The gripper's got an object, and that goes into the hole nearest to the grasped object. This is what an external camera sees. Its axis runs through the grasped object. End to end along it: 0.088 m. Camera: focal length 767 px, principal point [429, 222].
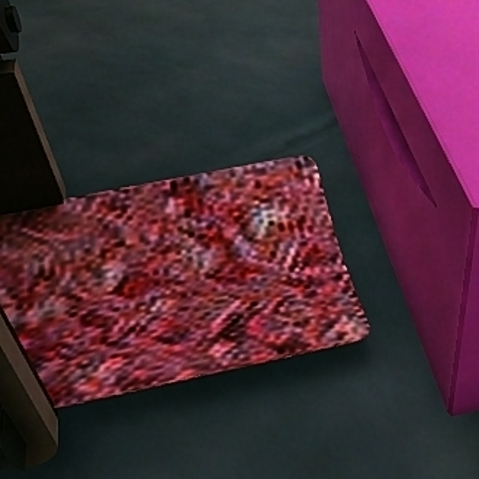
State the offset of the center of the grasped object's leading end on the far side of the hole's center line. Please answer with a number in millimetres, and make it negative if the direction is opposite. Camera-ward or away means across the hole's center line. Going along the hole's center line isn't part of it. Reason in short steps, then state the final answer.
Leading end at [341, 244], hole at [389, 123]
Gap along the axis ≈ 10.9 mm
Pushed straight in, it lands at [390, 235]
Its miss has a component of 16.9 px away from the camera
Scale that way ≈ 1.03 px/mm
Offset = 16.9 / 1.03 = 16.4 mm
Answer: 16.4

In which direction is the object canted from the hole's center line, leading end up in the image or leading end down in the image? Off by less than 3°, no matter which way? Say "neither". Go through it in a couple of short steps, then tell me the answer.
Leading end at [341, 244]
50 mm back along its center line: [91, 294]
If it were straight, that would be at [90, 290]
The difference has a component of 4.8 px down in the image
At about 5.09 px/mm, that's 4.8 / 5.09 = 0.9 mm
Its tail end leans asin(0.9 / 50) = 1° that way, so its leading end points up in the image
Answer: neither

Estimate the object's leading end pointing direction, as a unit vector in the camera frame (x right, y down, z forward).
[0.95, -0.19, 0.25]

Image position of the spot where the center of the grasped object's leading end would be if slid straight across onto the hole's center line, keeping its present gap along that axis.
[333, 131]
